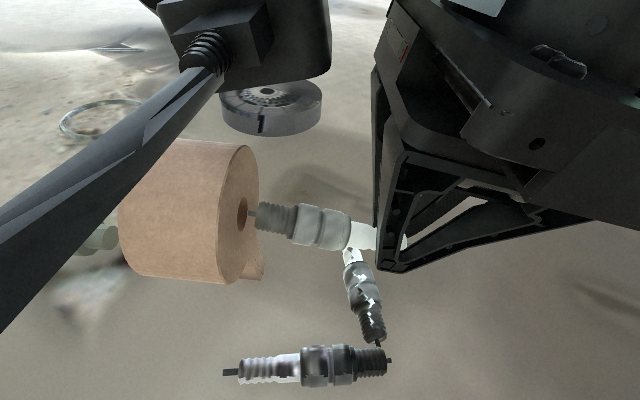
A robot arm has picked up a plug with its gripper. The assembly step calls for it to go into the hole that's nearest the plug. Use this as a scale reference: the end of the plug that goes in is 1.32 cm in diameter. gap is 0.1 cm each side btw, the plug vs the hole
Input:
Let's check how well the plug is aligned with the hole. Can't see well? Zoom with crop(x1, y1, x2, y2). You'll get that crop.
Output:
crop(190, 150, 360, 320)
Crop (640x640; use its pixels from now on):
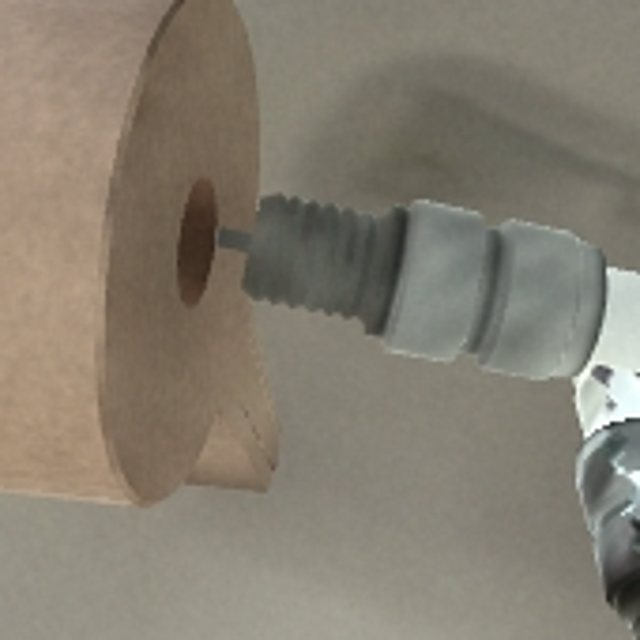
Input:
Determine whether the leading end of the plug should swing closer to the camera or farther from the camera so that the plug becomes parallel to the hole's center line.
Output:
Farther
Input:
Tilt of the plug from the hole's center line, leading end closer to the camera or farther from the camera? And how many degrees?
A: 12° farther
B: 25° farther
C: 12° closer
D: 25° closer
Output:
C
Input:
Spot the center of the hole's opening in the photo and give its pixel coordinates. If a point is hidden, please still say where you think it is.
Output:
(198, 241)
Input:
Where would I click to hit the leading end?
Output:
(214, 235)
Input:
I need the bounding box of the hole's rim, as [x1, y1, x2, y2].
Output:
[177, 175, 216, 309]
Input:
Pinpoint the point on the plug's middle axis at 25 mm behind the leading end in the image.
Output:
(424, 279)
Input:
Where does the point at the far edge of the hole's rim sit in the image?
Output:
(215, 243)
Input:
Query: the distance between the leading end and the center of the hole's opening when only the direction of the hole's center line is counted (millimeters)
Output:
1.2
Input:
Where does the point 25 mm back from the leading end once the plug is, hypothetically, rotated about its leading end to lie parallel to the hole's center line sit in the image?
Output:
(429, 257)
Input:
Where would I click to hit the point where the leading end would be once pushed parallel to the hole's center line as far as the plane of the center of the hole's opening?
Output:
(204, 234)
